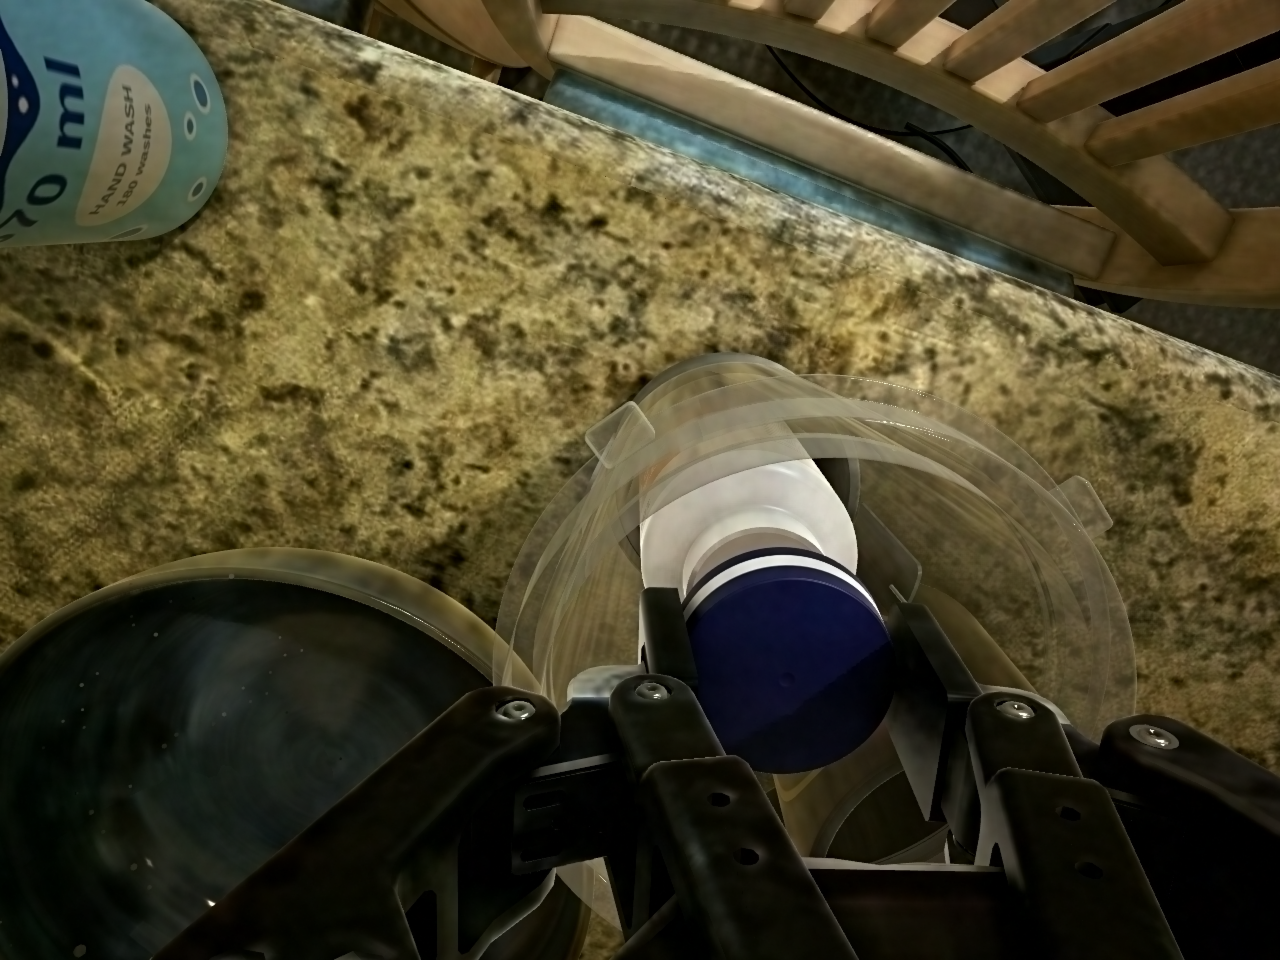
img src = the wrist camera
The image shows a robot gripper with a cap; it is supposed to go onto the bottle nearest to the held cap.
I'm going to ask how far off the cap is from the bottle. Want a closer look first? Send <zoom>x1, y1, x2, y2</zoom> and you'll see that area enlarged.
<zoom>670, 440, 1010, 780</zoom>
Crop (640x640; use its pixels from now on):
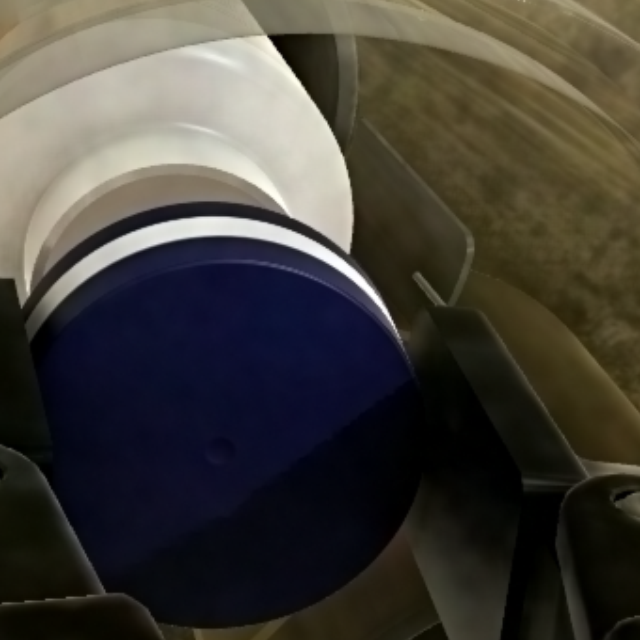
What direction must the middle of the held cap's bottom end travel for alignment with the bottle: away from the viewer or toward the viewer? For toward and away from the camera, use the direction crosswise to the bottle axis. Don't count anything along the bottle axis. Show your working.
Leading end at (199, 385), bottle at (171, 298)
Gap along the axis ≈ 17.9 mm
Pushed straight on, it lands at (175, 311)
Its miss has a component of 13.8 px away from the viewer
Scale that way ≈ 8.28 px/mm
Offset = 13.8 / 8.28 = 1.7 mm
Answer: toward
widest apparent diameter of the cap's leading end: 400 px
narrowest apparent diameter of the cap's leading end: 357 px
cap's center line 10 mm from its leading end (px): (214, 434)
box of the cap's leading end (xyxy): [0, 199, 399, 559]
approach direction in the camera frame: [-0.01, -0.28, 0.96]
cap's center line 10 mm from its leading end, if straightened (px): (215, 433)
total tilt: 1°
